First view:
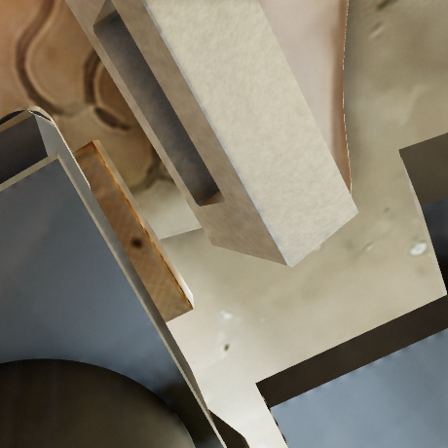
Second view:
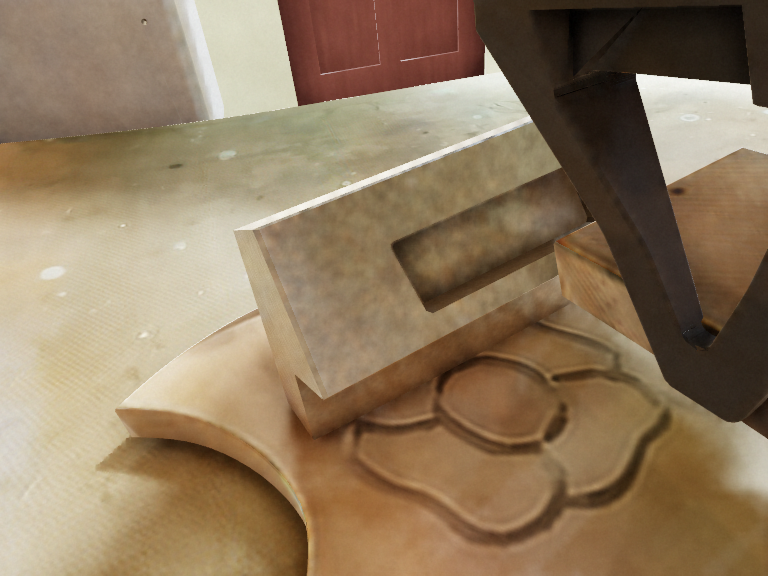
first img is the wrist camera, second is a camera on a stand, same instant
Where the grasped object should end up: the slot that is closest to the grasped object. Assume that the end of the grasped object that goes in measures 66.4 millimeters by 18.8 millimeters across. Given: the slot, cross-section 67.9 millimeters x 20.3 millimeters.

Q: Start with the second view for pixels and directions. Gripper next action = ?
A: Tilt the grasped object's tail end 23 deg toward the top of the picture and 7 deg to the near side, pivoting on its leading end. Move the grasped object 0.22 cm toward the bottom of the picture and 2.85 cm to the near side. Then slide it straight in.
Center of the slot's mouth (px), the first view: (159, 115)
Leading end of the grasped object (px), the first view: (148, 225)
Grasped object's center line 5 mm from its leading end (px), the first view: (134, 232)
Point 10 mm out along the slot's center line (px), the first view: (133, 135)
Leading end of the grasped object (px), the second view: (653, 219)
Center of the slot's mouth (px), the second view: (513, 230)
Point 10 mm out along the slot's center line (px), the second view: (539, 230)
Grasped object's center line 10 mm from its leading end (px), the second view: (690, 235)
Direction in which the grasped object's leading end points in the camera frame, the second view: [-0.49, -0.47, 0.74]
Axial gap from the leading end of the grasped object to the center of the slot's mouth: 1.85 cm
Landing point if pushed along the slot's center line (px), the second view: (597, 220)
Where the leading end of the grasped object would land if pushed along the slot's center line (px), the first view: (192, 190)

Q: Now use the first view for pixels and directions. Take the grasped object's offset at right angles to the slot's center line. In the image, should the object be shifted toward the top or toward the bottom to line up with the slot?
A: Toward the top
